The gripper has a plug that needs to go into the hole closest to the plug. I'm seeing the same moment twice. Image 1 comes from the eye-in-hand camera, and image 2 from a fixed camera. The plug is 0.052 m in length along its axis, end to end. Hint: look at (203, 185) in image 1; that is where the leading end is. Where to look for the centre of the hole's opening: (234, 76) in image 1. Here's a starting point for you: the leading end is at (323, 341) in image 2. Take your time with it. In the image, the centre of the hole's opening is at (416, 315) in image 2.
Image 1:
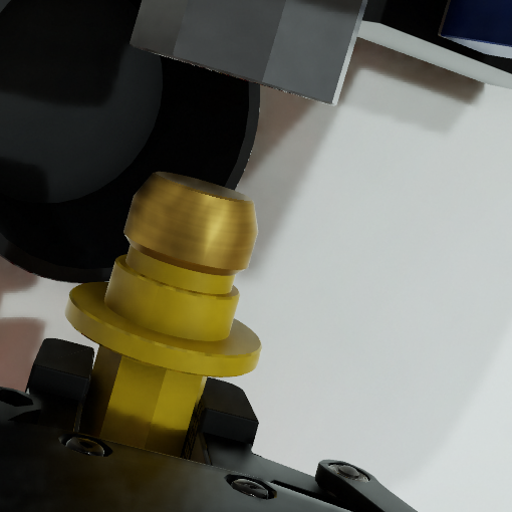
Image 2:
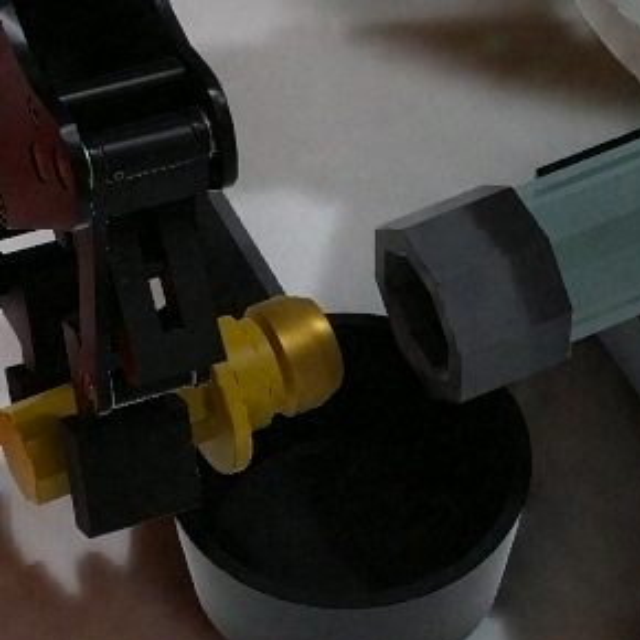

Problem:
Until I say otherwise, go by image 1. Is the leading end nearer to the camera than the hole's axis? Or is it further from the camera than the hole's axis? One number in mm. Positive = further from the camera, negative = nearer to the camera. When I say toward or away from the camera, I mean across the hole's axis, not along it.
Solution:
-1.8
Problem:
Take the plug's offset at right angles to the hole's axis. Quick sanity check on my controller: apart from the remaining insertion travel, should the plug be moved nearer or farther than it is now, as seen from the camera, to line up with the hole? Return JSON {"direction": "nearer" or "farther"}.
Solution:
{"direction": "farther"}
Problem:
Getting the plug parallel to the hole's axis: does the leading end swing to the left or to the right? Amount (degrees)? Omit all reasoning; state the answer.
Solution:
1° right
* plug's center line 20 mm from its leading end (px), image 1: (165, 322)
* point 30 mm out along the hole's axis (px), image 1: (175, 278)
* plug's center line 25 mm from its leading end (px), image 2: (177, 396)
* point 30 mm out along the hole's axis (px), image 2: (244, 384)
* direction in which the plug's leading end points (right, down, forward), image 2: [0.87, -0.35, 0.34]
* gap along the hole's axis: 15.9 mm
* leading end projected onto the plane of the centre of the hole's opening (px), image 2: (413, 305)
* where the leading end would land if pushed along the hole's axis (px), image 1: (235, 77)
